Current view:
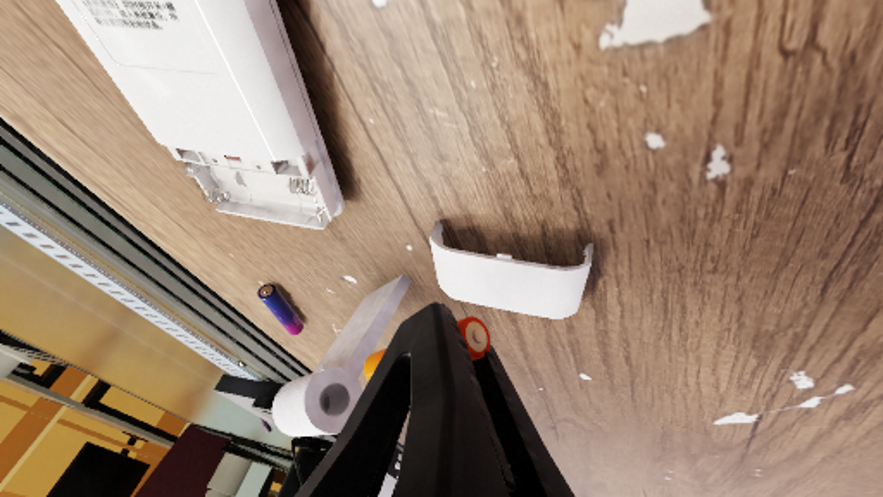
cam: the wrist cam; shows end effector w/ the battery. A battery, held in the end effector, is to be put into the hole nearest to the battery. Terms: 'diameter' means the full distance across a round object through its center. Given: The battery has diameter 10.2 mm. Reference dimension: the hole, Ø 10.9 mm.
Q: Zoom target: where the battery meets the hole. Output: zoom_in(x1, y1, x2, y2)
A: zoom_in(250, 300, 430, 480)
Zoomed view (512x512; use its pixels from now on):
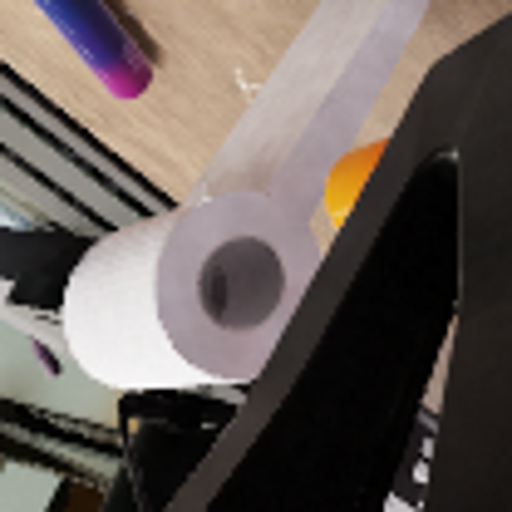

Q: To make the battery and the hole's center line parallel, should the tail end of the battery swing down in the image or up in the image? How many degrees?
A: Can't tell exactly from this view: somewhere between 12° up and 24° down. A closer look or another angle would help.

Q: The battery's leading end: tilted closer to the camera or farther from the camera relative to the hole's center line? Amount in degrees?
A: Unclear from this view: probably between 11° closer and 25° farther. A closer look or another angle would help.

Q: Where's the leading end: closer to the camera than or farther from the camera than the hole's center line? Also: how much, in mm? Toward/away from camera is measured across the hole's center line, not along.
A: 1.2 mm farther

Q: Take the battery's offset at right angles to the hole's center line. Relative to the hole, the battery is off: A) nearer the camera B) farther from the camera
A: B
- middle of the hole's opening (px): (243, 282)
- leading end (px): (362, 197)
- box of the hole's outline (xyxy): [201, 237, 283, 329]
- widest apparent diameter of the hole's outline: 92 px
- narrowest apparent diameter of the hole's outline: 82 px
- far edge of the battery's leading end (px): (400, 189)
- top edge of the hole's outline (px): (235, 238)
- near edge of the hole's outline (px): (201, 293)
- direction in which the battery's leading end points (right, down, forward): [-0.65, 0.37, 0.66]
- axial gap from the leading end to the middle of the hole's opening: 32.4 mm
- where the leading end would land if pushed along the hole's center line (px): (244, 232)
